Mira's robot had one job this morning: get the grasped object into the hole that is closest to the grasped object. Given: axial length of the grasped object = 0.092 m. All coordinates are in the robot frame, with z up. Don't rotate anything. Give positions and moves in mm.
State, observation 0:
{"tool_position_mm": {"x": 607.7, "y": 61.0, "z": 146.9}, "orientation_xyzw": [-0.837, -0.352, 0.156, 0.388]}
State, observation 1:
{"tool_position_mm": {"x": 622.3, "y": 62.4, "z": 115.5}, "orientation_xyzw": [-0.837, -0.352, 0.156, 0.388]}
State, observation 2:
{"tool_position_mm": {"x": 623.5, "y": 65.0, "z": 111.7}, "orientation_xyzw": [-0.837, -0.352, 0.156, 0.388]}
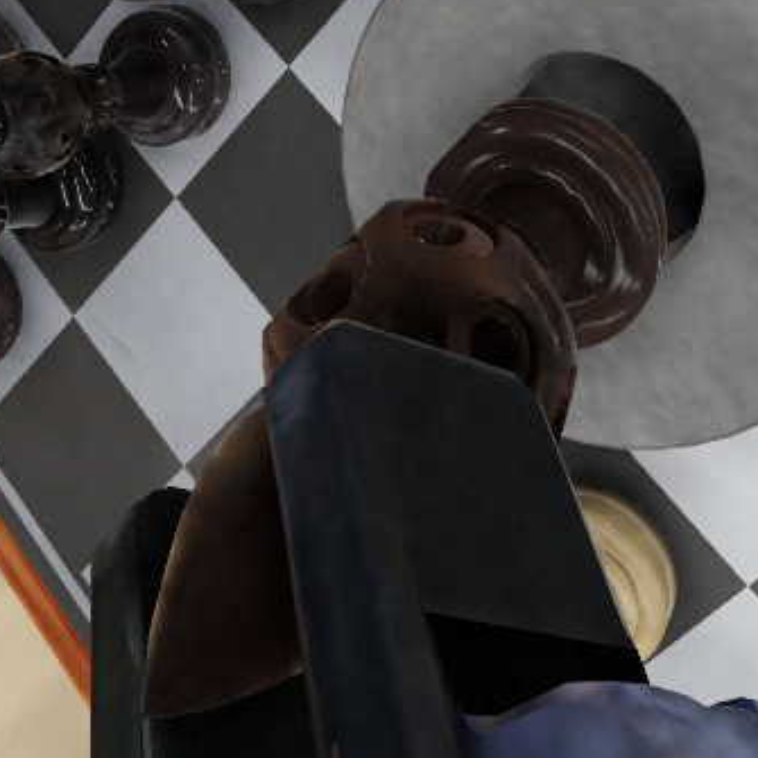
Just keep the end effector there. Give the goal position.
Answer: {"x": 623.5, "y": 65.0, "z": 111.7}
